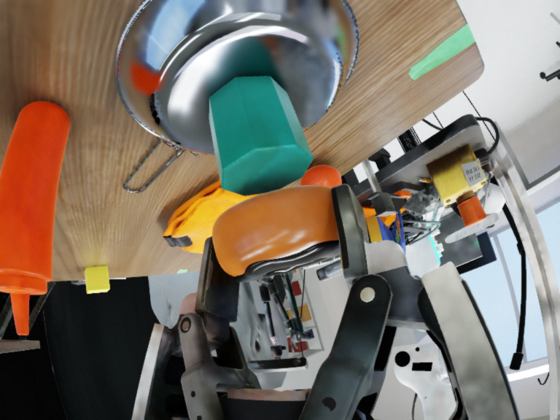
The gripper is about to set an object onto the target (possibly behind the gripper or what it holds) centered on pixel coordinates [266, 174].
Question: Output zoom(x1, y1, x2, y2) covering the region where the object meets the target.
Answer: zoom(190, 100, 400, 310)
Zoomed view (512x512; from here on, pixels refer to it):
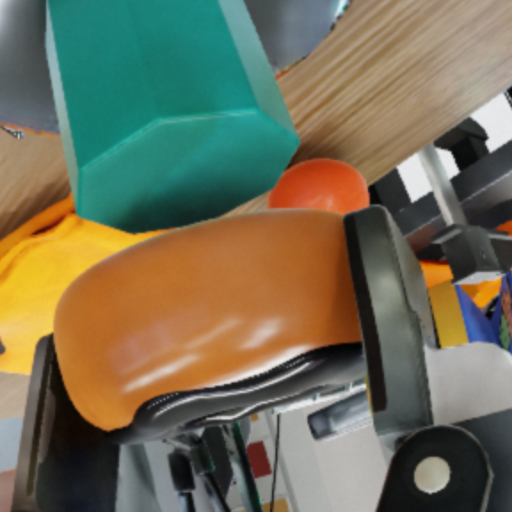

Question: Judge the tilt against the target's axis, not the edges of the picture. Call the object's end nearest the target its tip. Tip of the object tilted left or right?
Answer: Right

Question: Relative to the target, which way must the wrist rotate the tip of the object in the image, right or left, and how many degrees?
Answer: Left, 2 degrees

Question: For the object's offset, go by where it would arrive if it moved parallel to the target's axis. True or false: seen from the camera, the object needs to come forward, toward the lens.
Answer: True

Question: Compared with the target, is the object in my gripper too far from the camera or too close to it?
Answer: It's too far from the camera.

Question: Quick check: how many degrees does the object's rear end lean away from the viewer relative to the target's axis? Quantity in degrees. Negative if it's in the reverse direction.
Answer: 5
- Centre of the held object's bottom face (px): (206, 263)
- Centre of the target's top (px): (186, 181)
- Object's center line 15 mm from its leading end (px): (226, 341)
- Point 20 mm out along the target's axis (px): (218, 290)
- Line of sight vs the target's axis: 63 deg
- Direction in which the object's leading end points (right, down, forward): [-0.24, -0.94, 0.25]
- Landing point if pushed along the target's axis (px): (193, 217)
